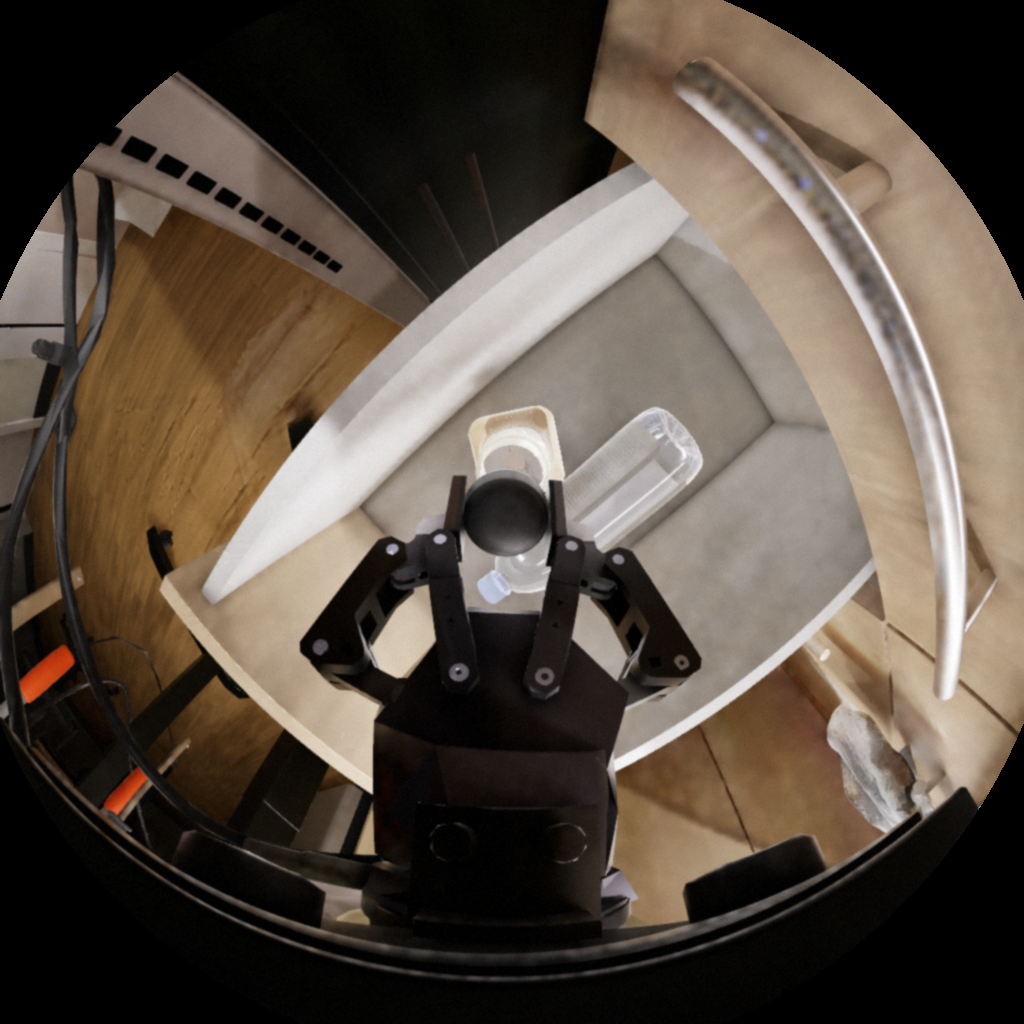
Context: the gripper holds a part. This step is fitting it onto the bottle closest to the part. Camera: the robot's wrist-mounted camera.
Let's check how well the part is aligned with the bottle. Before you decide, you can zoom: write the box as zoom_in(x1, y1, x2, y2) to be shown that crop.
zoom_in(390, 400, 600, 610)
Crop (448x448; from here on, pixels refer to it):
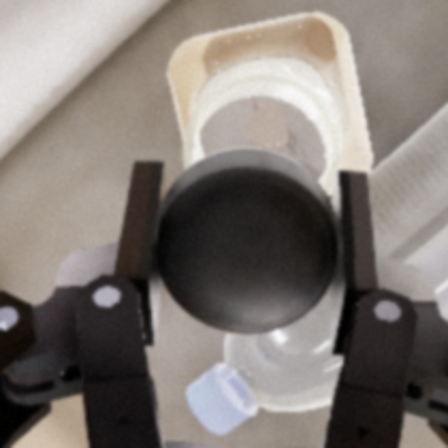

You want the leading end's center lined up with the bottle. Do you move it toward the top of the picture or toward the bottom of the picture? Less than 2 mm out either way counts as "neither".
Up

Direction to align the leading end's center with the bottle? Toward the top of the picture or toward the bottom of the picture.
Up

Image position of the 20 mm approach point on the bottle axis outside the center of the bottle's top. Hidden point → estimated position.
[255, 181]

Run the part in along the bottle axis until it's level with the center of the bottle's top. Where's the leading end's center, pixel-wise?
[247, 227]

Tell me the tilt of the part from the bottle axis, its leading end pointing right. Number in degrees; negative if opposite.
-3

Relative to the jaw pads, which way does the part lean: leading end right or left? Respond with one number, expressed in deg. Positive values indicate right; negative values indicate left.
0

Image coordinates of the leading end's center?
[247, 230]

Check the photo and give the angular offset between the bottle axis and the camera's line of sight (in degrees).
11

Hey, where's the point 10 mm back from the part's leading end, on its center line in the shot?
[246, 246]

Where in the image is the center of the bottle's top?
[259, 163]

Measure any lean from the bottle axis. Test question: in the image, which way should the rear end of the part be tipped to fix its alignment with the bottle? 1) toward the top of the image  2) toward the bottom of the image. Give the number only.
1

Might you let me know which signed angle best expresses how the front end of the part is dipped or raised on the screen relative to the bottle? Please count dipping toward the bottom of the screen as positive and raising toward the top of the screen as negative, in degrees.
-6°
